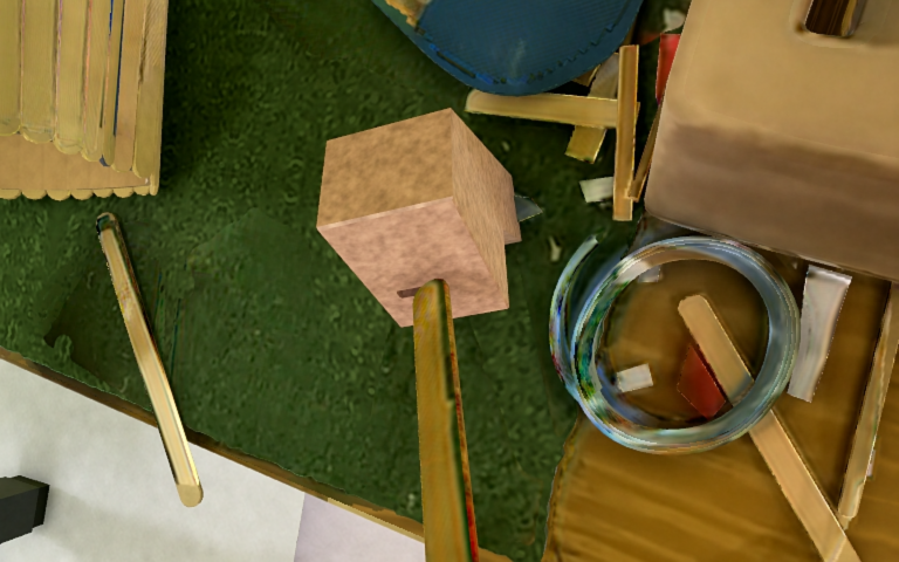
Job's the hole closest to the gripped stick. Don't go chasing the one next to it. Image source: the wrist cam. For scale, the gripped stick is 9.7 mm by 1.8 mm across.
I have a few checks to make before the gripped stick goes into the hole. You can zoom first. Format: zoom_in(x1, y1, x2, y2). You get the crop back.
zoom_in(310, 220, 540, 450)
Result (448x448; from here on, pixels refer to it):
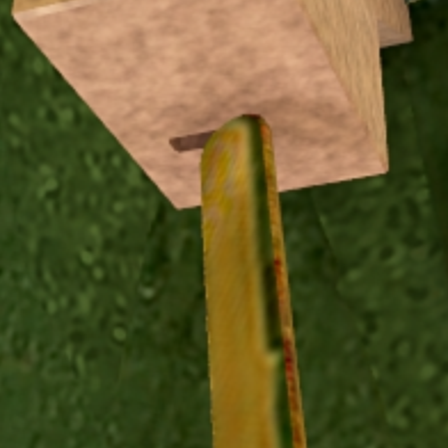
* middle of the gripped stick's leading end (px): (232, 122)
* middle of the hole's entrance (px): (214, 138)
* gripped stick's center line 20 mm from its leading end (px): (243, 257)
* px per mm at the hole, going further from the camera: 4.2
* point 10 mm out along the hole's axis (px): (214, 210)
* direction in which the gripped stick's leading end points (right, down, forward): [-0.08, -0.70, 0.71]
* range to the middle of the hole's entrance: 14.9 cm
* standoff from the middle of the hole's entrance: 2.7 mm
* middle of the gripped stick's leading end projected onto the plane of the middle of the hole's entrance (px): (232, 103)
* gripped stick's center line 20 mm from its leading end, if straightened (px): (232, 280)
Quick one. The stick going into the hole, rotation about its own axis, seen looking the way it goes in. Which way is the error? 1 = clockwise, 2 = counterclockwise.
2
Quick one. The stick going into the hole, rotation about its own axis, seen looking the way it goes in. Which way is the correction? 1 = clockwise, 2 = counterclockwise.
1
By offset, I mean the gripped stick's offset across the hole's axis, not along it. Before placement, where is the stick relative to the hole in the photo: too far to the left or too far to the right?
It's too far to the right.
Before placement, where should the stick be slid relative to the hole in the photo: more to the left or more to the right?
It should be slid more to the left.
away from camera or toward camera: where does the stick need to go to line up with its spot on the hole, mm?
away from camera, 7.9 mm
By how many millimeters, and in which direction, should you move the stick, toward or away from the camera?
7.9 mm away from the camera
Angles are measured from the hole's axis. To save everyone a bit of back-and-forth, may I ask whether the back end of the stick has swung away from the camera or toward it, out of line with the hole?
Toward
